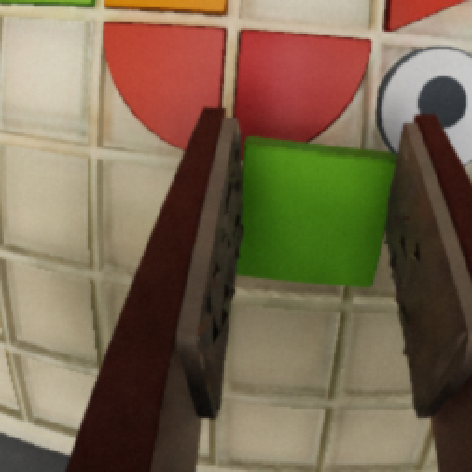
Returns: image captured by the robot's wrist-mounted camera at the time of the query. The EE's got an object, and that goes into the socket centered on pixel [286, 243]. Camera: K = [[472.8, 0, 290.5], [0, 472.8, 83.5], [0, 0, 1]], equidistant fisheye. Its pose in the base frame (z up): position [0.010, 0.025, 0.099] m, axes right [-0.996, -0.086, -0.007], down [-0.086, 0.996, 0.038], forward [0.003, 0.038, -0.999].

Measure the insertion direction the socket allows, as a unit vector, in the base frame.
[0.00, 0.00, -1.00]

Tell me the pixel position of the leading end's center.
(311, 211)

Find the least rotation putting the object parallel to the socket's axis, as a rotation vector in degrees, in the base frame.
[10, 1, 0]

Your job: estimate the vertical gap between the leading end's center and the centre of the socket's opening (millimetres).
10.4 mm

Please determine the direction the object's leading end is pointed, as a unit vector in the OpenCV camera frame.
[0.00, -0.20, 0.98]

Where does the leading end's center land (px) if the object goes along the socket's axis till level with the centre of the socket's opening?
(310, 196)

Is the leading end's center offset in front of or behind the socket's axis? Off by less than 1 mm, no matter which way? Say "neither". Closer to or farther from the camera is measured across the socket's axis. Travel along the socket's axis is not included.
in front

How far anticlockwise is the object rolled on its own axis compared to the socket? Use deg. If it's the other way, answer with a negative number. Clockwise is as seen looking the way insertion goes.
-2

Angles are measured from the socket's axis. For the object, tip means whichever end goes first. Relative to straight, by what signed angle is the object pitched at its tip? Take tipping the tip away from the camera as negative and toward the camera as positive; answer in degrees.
+10°

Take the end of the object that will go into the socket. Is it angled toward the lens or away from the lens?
Toward the lens

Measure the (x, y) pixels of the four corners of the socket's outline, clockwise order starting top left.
(227, 175), (357, 186), (342, 303), (220, 293)

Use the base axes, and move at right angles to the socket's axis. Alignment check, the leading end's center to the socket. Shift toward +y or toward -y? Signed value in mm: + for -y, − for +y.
-10.6

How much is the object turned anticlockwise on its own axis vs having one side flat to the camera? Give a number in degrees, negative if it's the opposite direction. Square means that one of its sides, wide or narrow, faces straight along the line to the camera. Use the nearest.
-12

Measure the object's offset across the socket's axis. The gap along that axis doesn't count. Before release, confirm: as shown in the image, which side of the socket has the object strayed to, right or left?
Right

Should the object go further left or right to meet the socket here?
left

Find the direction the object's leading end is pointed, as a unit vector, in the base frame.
[0.02, -0.17, -0.99]
